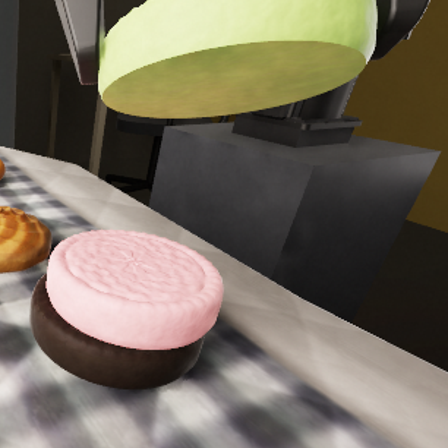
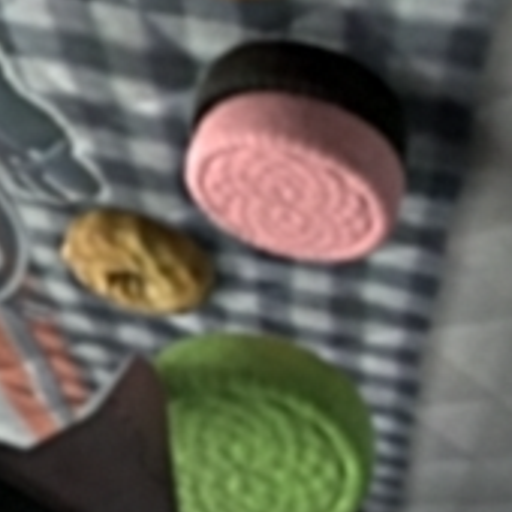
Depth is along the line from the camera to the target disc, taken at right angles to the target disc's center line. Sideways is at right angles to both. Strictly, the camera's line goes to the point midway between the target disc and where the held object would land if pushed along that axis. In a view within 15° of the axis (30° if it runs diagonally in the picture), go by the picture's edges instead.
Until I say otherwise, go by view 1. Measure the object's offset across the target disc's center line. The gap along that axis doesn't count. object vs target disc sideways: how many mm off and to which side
8.4 mm, right

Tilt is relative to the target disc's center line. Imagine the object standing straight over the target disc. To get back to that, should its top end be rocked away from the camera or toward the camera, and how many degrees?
Toward the camera, 21.5 degrees.

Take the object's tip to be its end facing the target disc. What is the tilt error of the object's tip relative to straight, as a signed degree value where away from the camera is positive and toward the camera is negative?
-21.5°

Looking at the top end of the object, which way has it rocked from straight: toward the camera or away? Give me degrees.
Away from the camera, 21.5°

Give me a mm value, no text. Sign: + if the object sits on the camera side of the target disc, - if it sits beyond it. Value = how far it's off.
1.9

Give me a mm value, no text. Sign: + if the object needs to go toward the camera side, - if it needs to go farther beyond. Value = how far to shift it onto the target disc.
-1.9

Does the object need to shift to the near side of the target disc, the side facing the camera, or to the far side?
far

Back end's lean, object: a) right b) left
b
